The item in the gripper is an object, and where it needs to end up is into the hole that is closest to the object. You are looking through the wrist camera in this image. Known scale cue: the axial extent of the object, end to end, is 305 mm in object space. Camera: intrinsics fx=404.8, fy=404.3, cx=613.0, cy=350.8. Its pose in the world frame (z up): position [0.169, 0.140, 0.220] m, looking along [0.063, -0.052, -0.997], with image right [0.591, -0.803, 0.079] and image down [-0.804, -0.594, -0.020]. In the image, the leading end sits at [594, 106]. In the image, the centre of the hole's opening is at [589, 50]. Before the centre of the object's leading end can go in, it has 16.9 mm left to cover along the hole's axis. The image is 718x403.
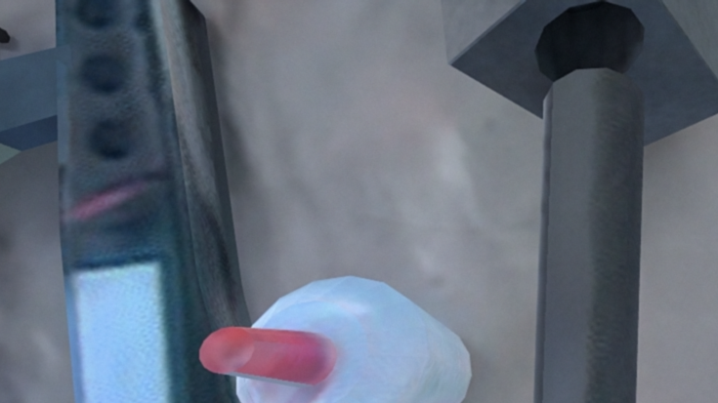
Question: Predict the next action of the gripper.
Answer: Tilt the object's tail end 7° to the right and 4° away from the viewer, pivoting on its leading end. Shift the object 4.2 mm toward the viewer. Then slide it straight in.
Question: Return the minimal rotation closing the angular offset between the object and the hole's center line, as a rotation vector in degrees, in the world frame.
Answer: [2, -2, 7]
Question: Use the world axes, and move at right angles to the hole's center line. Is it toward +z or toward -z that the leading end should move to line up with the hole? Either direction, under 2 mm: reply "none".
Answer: +z
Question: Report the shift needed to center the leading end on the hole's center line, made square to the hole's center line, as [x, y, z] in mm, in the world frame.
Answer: [0.0, 0.0, 4.3]
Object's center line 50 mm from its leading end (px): [591, 242]
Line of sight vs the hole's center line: 53°
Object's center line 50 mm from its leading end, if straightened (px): [609, 244]
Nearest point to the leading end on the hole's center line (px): [594, 98]
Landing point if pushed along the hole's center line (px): [589, 59]
